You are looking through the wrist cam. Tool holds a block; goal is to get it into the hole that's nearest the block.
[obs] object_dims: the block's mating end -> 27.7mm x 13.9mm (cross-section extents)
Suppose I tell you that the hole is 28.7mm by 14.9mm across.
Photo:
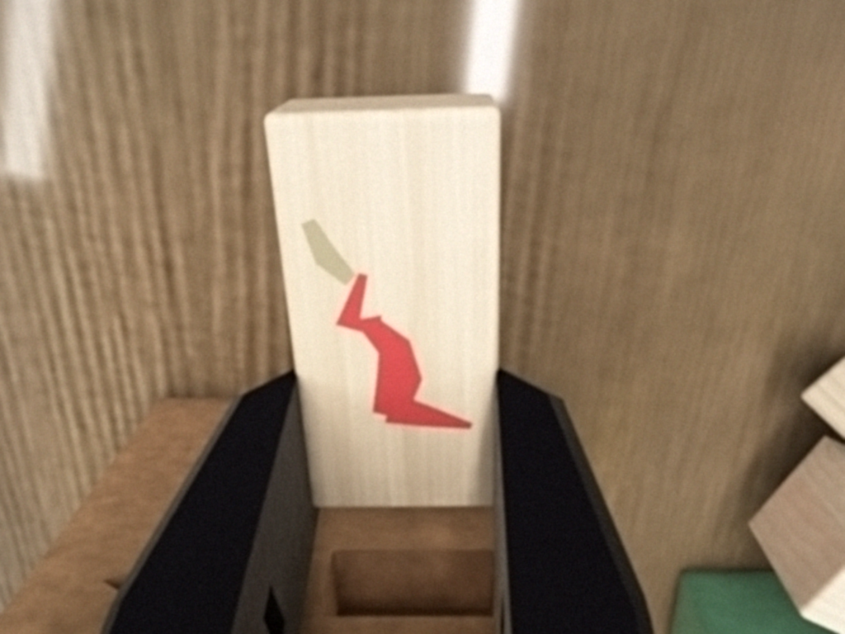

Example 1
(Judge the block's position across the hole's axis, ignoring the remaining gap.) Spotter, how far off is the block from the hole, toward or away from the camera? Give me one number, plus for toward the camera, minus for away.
-2 mm
